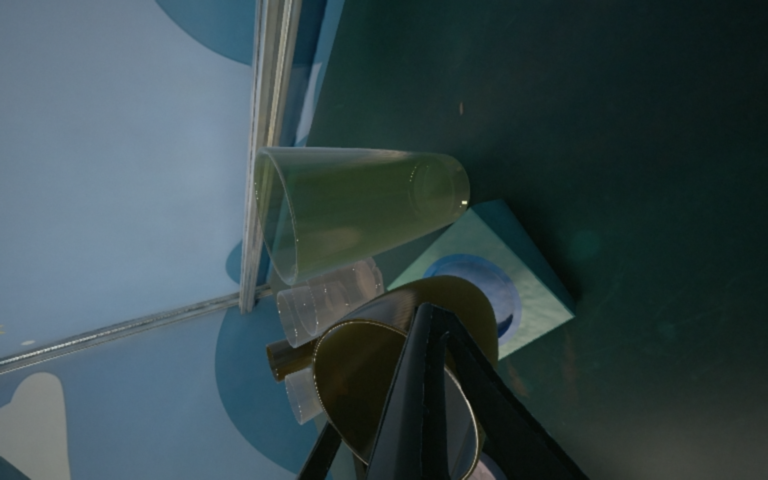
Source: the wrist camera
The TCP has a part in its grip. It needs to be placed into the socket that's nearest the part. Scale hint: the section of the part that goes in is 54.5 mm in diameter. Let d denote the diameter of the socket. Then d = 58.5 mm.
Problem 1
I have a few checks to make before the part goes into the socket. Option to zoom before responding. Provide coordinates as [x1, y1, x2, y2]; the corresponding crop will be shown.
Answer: [330, 170, 590, 430]
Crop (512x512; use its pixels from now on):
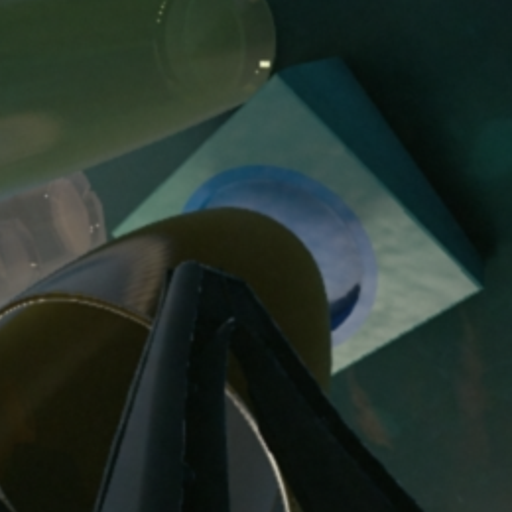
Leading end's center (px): (242, 281)
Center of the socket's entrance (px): (268, 262)
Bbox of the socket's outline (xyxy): [187, 178, 361, 343]
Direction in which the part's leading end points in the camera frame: [0.51, -0.26, 0.82]
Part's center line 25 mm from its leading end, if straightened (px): (211, 321)
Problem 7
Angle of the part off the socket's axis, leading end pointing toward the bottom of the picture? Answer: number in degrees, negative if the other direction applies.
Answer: -1
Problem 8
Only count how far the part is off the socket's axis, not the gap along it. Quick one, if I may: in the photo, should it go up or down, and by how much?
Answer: Down, 5.5 mm
